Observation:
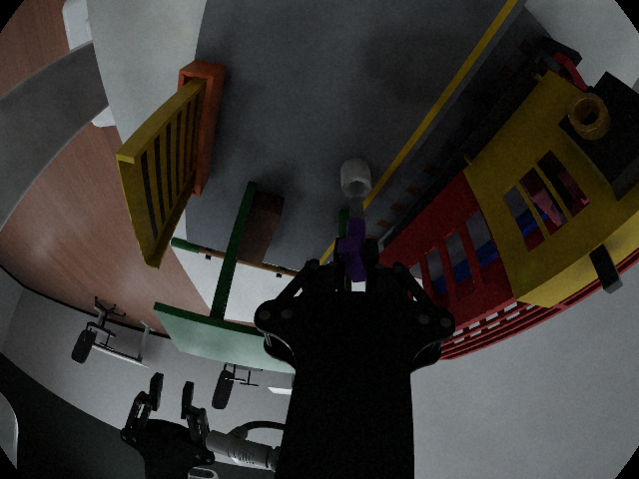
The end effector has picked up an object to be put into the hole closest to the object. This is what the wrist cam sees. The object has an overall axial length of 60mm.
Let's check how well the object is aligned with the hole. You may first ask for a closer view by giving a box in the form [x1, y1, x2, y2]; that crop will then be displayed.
[300, 140, 400, 240]
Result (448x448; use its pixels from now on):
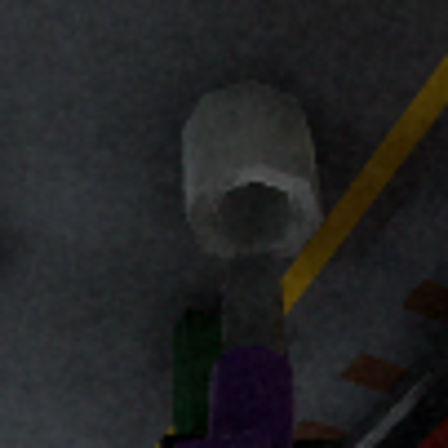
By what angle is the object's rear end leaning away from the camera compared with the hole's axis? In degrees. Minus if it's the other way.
-1
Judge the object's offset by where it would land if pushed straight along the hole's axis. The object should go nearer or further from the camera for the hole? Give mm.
Nearer, 3.2 mm.
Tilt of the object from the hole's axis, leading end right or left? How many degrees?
Right, 4°
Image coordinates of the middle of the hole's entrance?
(255, 217)
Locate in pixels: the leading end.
(255, 264)
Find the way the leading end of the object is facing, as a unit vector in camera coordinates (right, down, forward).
[0.11, -0.79, 0.61]
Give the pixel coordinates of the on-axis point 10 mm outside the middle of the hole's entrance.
(258, 258)
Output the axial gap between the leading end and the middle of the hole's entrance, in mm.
8.1 mm
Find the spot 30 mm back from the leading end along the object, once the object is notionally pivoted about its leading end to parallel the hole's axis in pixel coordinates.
(265, 403)
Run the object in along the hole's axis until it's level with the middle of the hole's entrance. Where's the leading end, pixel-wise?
(252, 231)
